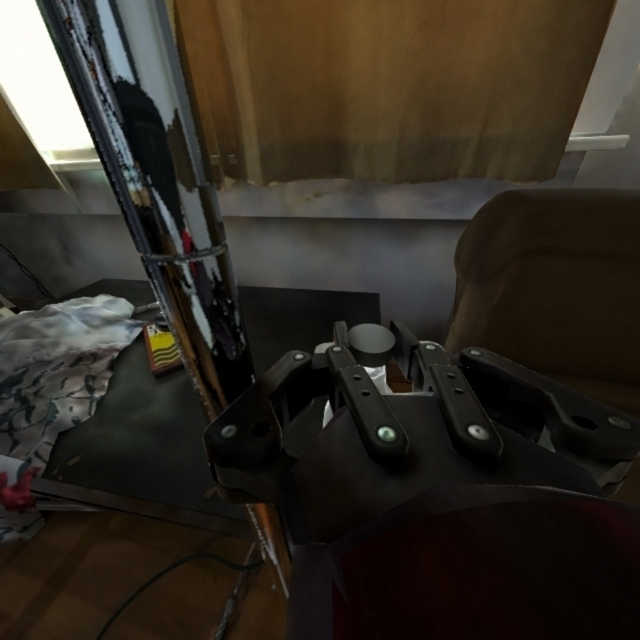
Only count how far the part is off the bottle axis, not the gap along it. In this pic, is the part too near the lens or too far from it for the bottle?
Too far
